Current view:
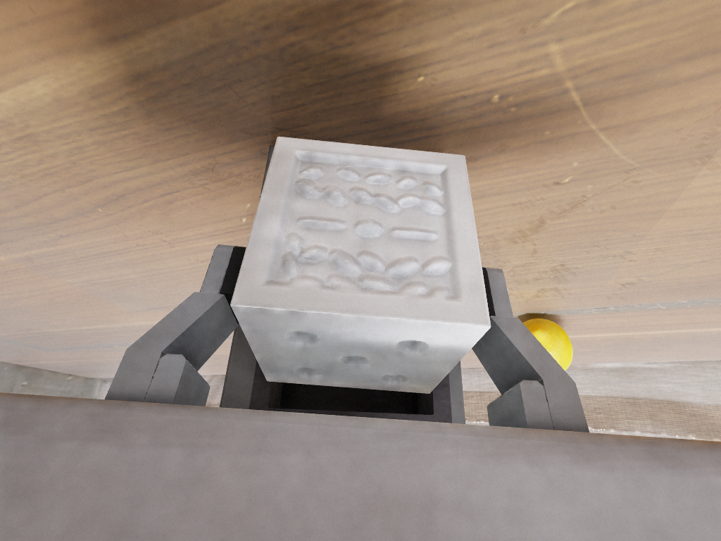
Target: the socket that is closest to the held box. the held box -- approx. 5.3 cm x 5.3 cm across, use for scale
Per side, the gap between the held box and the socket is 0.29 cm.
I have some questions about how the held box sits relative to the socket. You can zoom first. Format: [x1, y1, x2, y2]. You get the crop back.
[140, 140, 470, 470]
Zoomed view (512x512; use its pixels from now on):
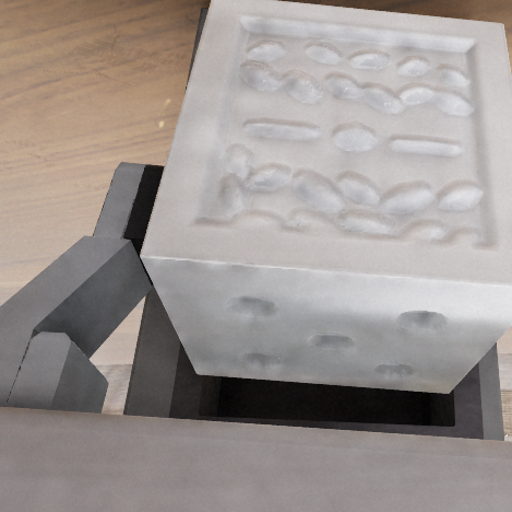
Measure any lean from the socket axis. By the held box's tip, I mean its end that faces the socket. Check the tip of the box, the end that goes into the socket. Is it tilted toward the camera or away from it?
Toward the camera
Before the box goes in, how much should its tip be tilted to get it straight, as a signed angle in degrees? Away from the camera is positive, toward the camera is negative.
+7.0°
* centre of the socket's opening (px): (333,295)
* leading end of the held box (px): (331,269)
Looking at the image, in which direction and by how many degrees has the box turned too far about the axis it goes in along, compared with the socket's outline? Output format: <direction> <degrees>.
clockwise 1.6
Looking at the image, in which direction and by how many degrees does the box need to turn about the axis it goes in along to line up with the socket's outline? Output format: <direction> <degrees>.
counterclockwise 1.6
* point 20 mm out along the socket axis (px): (337,269)
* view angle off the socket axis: 16.7°
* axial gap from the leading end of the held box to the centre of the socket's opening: 12 mm
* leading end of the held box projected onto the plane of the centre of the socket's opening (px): (329,285)
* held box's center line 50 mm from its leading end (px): (351,131)
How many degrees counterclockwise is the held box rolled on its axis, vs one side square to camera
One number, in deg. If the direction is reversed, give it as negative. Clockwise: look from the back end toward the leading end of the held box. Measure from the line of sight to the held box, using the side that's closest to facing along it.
3.7
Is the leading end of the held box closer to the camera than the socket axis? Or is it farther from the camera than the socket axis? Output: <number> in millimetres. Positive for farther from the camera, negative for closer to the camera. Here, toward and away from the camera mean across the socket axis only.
3
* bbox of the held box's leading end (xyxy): [195, 168, 449, 394]
